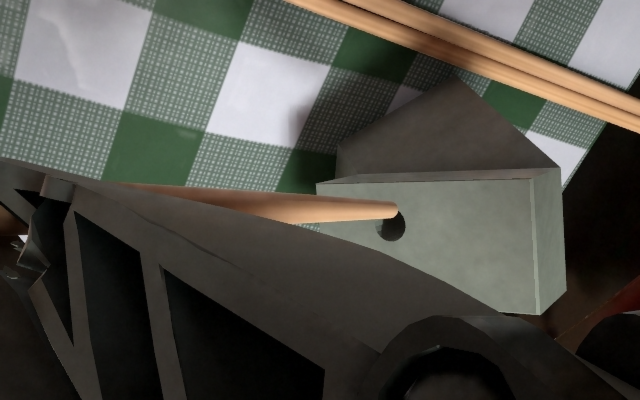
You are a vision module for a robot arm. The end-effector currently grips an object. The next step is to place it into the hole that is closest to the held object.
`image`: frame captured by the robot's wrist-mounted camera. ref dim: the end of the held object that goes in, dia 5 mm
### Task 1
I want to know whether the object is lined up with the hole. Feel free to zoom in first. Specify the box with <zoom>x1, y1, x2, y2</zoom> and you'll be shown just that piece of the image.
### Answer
<zoom>320, 90, 490, 260</zoom>
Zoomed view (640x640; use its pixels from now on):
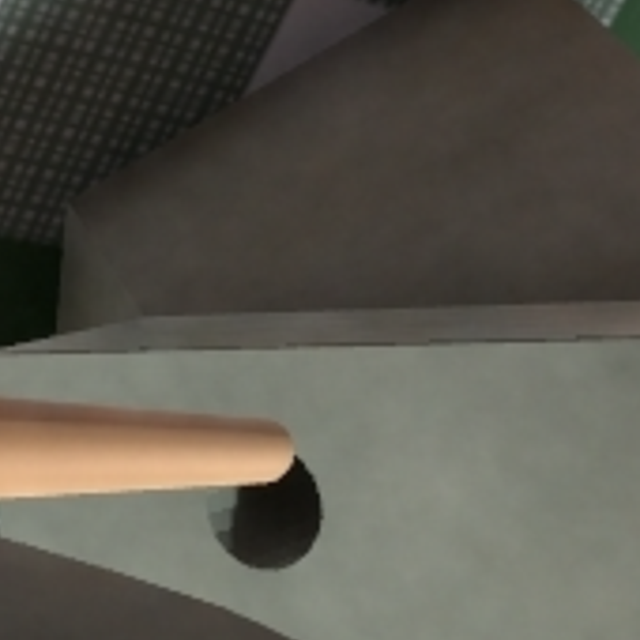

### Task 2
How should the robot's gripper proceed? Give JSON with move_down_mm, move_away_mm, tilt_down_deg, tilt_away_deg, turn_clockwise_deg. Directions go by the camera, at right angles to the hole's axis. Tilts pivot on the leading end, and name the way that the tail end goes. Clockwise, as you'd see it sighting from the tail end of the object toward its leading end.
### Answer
{"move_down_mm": 3.6, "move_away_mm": 7.9, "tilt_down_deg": 6, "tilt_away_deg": 10, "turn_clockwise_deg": 0}

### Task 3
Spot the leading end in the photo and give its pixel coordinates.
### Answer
(268,450)

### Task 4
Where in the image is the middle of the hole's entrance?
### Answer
(263,506)

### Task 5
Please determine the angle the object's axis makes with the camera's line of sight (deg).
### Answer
20°

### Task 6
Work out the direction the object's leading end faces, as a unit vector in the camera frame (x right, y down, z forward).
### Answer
[0.44, 0.02, 0.90]

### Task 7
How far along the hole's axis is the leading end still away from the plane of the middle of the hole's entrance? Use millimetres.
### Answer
10.7 mm

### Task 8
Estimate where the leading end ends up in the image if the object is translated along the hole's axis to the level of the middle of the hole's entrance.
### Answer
(337,428)
